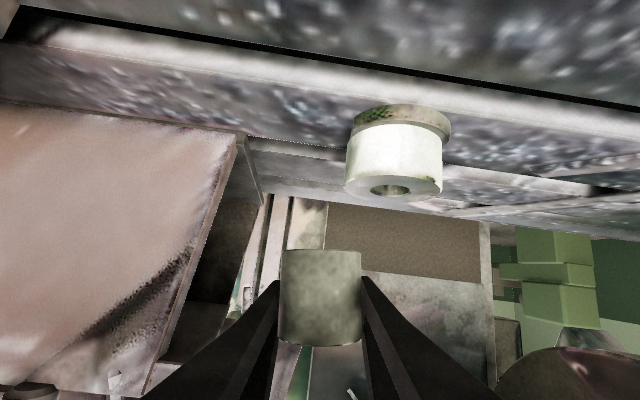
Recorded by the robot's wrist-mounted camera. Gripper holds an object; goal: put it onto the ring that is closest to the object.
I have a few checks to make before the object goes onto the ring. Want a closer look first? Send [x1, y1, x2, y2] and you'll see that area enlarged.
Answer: [80, 30, 450, 400]
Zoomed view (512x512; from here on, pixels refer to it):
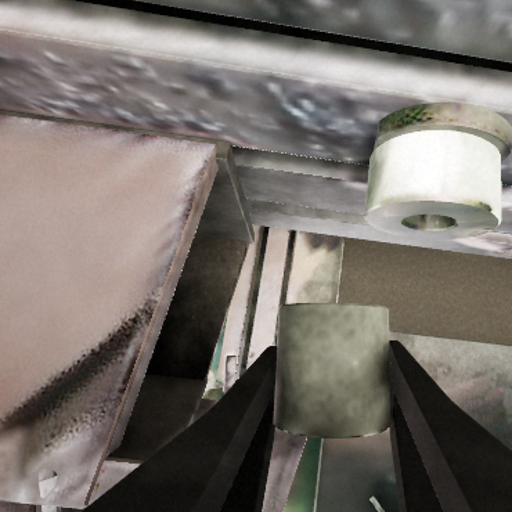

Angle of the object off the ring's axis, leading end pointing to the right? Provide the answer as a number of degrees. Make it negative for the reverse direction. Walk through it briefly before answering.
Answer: Leading end at [333, 307]
30 mm back along its center line: [331, 411]
If it were straight, that would be at [322, 410]
The difference has a component of 9.8 px to the right
At about 3.41 px/mm, that's 9.8 / 3.41 = 2.9 mm
Its tail end leans asin(2.9 / 30) = 6° that way, so its leading end points to the left
Answer: -6

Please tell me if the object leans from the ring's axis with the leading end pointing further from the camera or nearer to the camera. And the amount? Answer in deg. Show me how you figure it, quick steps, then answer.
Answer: Leading end at [333, 307]
30 mm back along its center line: [331, 411]
If it were straight, that would be at [322, 410]
The difference has a component of 0.1 px nearer to the camera
At about 0.86 px/mm, that's 0.1 / 0.86 = 0.1 mm
Its tail end leans asin(0.1 / 30) = 0° that way
Answer: 0 degrees

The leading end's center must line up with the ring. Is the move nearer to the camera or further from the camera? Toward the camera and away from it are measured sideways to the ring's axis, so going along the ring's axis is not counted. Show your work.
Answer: Leading end at [333, 307], ring at [429, 223]
Gap along the axis ≈ 28.2 mm
Pushed straight on, it lands at [343, 221]
Its miss has a component of 4.3 px further from the camera
Scale that way ≈ 0.92 px/mm
Offset = 4.3 / 0.92 = 4.7 mm
Answer: nearer

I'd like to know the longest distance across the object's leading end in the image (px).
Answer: 109

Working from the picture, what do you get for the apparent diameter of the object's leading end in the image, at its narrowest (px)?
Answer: 8

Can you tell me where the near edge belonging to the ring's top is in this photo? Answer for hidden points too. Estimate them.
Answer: [440, 200]

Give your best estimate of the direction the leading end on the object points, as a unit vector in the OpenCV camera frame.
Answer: [0.02, -0.96, 0.26]
